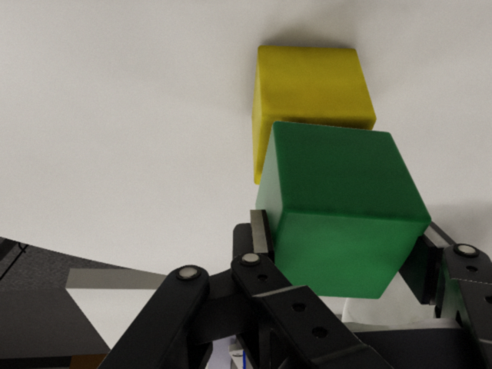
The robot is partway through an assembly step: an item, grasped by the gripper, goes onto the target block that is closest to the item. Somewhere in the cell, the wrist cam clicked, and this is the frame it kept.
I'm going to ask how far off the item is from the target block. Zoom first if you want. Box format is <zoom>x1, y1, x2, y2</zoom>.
<zoom>200, 70, 480, 350</zoom>
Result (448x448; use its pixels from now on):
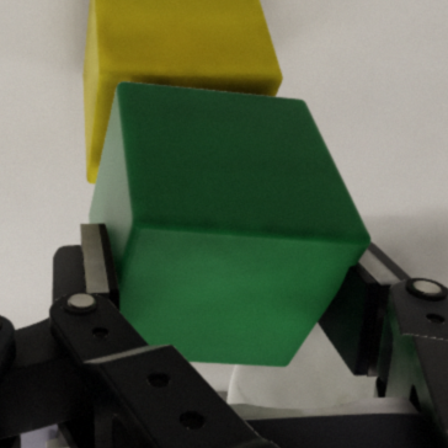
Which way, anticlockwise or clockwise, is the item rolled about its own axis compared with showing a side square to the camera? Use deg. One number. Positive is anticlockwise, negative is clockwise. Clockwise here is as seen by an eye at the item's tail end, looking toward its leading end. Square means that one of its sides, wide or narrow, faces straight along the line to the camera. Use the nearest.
-24
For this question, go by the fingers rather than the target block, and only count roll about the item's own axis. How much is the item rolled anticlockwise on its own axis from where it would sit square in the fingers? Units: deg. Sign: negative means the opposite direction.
-9
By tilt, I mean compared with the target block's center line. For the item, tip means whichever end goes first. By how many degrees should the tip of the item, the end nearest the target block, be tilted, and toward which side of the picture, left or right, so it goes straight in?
3° to the right
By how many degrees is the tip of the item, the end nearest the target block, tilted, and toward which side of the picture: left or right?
3° to the left
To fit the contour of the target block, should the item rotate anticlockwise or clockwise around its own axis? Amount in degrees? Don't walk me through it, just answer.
5 degrees anticlockwise
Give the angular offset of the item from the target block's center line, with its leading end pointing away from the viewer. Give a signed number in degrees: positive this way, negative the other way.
+10
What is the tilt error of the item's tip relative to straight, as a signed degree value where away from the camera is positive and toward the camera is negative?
+10°
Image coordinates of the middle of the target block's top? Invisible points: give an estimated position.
(176,137)
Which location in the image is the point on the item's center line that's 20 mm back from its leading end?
(200,211)
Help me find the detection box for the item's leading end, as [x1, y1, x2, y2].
[87, 77, 306, 226]
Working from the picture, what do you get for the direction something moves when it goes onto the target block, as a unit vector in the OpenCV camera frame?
[-0.02, -0.80, 0.59]
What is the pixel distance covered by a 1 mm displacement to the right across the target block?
3.5
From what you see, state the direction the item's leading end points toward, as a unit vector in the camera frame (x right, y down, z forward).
[-0.02, -0.68, 0.73]
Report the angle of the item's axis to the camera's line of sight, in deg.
42
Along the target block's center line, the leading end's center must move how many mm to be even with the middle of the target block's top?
9.4 mm
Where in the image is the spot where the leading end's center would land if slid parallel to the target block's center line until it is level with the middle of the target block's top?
(184,134)
